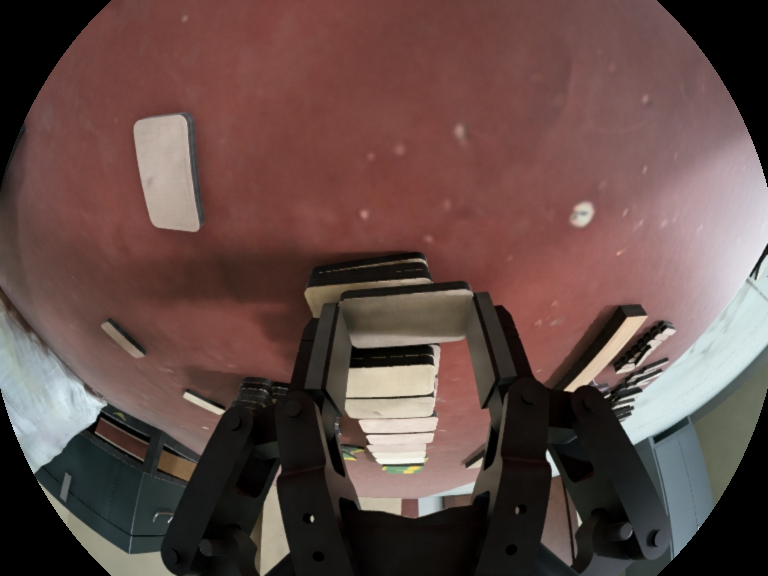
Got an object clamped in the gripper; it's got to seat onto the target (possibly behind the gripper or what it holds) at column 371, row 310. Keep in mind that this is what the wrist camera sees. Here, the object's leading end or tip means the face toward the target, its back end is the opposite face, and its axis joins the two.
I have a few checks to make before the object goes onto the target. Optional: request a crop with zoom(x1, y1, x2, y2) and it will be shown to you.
zoom(210, 120, 570, 480)
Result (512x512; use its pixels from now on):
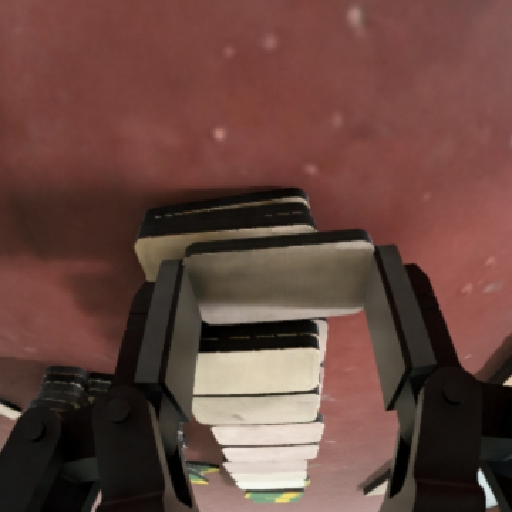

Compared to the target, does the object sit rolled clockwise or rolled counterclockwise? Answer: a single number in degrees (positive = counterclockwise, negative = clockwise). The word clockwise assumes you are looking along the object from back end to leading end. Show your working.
Across its leading end, its midline runs from (193, 280) to (367, 267)
Matched to the target, that would run from (193, 280) to (366, 267)
So it's rolled about 0°
Answer: 0

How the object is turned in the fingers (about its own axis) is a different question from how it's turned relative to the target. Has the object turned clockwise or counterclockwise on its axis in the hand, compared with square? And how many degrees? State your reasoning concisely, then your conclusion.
Across its leading end, its midline runs from (193, 280) to (367, 267)
Square in the fingers, that would run from (193, 280) to (366, 268)
So it's rolled about 1° counterclockwise
Answer: 1 degree counterclockwise

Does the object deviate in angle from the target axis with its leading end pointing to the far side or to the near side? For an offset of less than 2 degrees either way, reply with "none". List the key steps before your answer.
Leading end at (280, 274)
10 mm back along its center line: (281, 303)
If it were straight, that would be at (281, 304)
The difference has a component of 0.6 px to the near side
At about 2.41 px/mm, that's 0.6 / 2.41 = 0.2 mm
Its back end leans asin(0.2 / 10) = 1° that way, so its leading end points to the far side
Answer: none

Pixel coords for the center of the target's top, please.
(229, 271)

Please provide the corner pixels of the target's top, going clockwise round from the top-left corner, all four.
(128, 238), (319, 223), (318, 298), (159, 307)

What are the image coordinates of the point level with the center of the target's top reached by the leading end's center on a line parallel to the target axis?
(280, 273)
